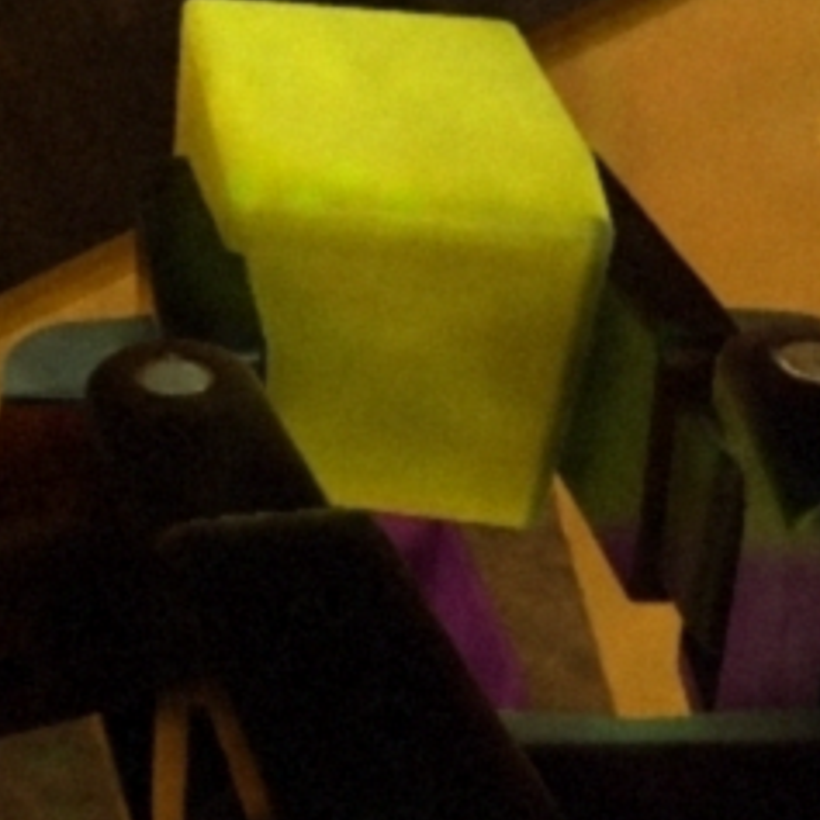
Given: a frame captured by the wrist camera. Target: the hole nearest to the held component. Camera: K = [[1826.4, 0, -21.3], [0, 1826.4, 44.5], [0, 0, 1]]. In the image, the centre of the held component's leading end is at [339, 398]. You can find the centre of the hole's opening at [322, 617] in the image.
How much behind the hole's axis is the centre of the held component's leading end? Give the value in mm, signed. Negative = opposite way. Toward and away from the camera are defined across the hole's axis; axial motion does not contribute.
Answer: 2
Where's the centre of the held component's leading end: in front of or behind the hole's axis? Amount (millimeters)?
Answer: 2 mm behind
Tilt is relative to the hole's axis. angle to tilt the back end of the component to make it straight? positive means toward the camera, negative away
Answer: -8°
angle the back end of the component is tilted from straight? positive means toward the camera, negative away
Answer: +8°
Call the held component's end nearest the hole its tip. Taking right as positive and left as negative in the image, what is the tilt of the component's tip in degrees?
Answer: -3°
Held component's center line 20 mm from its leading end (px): [363, 233]
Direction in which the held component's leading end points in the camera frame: [0.01, 0.82, 0.58]
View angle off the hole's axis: 46°
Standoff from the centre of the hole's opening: 25 mm
